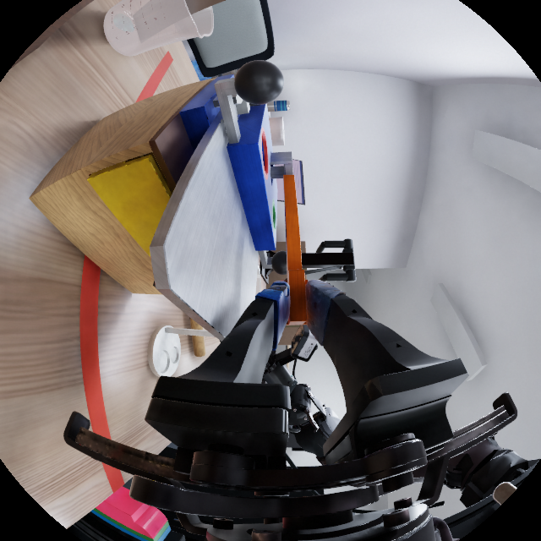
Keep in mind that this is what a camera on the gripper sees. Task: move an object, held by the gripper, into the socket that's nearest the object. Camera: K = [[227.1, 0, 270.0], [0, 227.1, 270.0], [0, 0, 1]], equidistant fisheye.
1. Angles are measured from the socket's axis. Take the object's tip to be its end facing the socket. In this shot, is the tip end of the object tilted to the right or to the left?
It's tilted to the left.
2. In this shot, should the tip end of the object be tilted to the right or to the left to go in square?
It should be tilted to the right.
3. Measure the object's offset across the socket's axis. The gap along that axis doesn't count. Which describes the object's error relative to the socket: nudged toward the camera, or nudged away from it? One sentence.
It's nudged away from the camera.
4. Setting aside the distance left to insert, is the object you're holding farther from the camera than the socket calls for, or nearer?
Farther
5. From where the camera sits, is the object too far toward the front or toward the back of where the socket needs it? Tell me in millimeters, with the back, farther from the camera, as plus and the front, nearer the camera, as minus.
+2.1 mm
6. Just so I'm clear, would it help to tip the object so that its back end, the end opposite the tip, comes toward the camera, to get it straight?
Yes
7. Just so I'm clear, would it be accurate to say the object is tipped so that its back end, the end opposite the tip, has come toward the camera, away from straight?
No
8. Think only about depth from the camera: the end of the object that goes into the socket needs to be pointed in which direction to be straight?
Away from the camera
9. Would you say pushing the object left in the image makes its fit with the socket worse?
No
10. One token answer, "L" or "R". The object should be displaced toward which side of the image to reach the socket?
L
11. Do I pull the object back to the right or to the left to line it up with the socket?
left
